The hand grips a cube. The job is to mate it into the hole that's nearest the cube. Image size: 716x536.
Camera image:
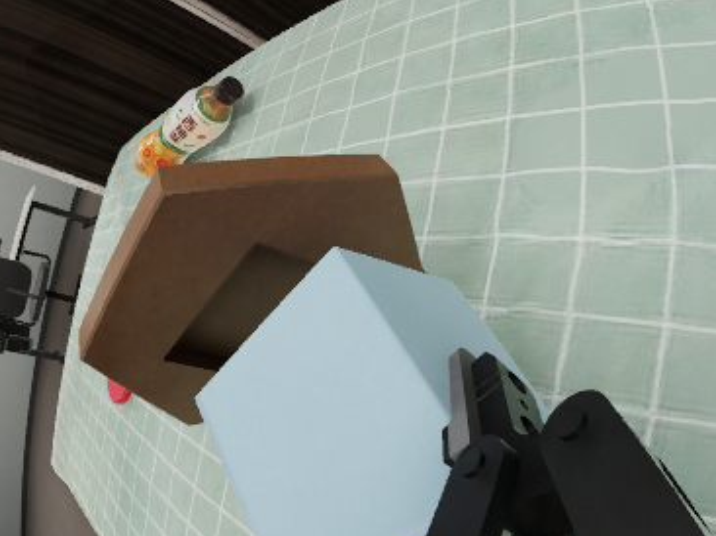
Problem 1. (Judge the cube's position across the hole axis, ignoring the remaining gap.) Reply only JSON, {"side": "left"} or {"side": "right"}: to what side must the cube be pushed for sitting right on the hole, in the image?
{"side": "left"}

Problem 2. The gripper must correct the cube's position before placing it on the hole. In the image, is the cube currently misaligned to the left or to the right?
To the right

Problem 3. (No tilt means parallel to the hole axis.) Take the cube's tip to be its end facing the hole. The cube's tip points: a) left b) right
a

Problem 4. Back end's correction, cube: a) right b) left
b

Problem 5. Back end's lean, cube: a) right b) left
a

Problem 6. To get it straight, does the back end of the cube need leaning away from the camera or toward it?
Toward the camera

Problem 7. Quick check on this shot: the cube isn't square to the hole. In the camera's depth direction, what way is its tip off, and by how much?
Toward the camera, 7.6°

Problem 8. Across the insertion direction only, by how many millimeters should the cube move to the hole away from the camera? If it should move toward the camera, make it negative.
+27.1 mm

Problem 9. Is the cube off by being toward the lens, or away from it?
Toward the lens, 27.1 mm.
